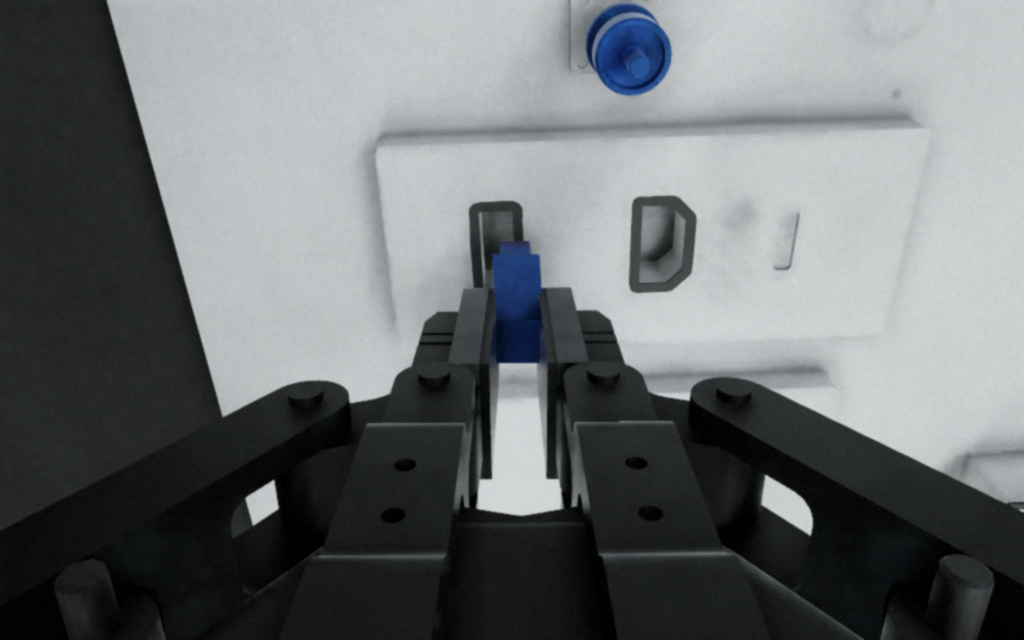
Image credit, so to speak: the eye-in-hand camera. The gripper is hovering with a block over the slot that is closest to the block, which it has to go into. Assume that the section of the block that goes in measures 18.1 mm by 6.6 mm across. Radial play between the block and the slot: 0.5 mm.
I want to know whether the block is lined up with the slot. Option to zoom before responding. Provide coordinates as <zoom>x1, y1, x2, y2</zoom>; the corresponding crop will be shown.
<zoom>380, 160, 630, 410</zoom>
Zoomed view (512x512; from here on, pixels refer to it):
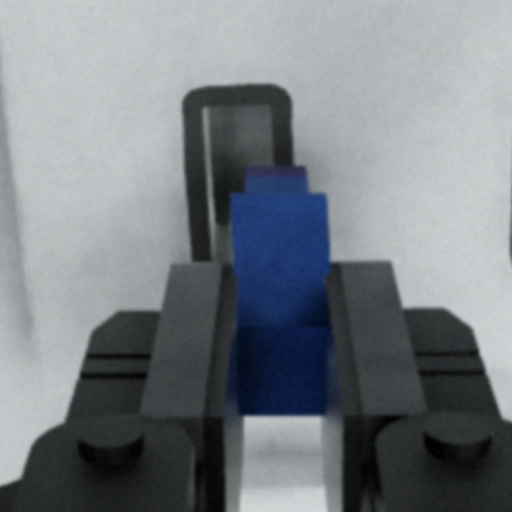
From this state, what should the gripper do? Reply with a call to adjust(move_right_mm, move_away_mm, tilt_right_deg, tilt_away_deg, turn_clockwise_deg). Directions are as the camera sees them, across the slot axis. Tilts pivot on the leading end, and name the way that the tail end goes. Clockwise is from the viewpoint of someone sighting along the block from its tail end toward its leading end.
adjust(-3.8, -3.7, -1, 0, -2)
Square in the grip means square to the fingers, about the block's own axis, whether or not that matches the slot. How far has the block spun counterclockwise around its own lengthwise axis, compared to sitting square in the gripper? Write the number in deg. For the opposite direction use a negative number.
0
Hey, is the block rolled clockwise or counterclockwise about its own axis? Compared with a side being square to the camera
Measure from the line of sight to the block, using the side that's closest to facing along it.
Clockwise
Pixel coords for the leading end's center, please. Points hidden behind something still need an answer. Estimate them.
[275, 241]
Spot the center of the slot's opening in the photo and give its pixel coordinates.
[241, 188]
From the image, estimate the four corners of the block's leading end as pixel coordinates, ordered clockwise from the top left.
[244, 165], [306, 164], [305, 312], [246, 313]
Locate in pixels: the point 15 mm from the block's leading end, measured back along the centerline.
[279, 309]
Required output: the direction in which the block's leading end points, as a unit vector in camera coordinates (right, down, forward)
[-0.02, -0.50, 0.87]
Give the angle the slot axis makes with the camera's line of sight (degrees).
25°
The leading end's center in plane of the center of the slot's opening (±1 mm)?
No
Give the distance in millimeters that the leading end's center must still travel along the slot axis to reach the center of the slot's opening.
5.5 mm
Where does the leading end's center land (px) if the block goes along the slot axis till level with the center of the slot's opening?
[275, 218]
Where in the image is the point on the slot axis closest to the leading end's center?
[240, 210]
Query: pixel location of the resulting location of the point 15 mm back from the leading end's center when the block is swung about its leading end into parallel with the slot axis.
[277, 308]
